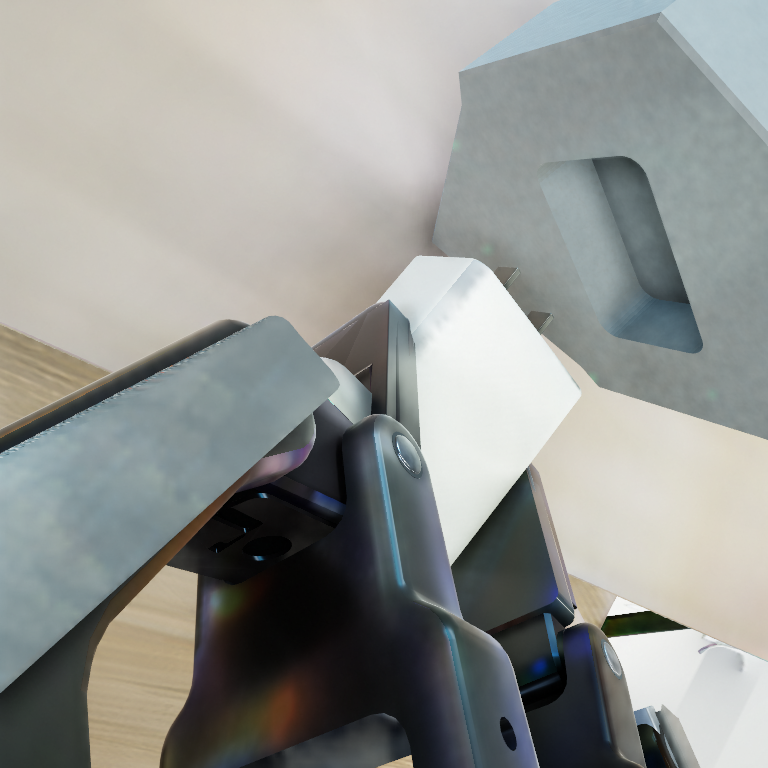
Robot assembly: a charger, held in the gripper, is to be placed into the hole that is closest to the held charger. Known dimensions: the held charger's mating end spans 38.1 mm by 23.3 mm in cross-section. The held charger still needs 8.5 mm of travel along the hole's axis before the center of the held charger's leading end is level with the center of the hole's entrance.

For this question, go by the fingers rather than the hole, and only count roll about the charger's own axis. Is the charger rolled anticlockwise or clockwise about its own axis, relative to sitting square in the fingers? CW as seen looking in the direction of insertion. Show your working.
Across its leading end, its midline runs from (508, 265) to (544, 315)
Square in the fingers, that would run from (507, 265) to (545, 316)
So it's rolled about 2° clockwise
So: Clockwise
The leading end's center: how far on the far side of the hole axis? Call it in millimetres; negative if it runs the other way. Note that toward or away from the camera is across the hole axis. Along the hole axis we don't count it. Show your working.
Leading end at (526, 291), hole at (619, 259)
Gap along the axis ≈ 8.5 mm
Pushed straight in, it lands at (556, 265)
Its miss has a component of 50.1 px further from the camera
Scale that way ≈ 3.08 px/mm
Offset = 50.1 / 3.08 = 16.3 mm
So: 16.3
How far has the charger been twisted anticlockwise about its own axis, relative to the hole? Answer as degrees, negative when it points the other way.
1
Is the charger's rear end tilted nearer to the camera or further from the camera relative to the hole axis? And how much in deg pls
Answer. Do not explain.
4° further
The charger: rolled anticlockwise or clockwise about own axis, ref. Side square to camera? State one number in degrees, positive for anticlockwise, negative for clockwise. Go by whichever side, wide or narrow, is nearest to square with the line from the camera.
-35
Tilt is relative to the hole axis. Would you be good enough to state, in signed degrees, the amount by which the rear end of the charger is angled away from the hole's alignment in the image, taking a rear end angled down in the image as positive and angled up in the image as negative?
+10°
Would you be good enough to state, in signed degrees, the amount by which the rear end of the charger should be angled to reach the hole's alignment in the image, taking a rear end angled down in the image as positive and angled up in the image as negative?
-10°
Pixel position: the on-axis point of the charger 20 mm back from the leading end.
(465, 369)
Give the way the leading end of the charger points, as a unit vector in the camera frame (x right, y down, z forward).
[0.62, -0.76, 0.18]
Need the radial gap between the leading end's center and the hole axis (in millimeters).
17.6
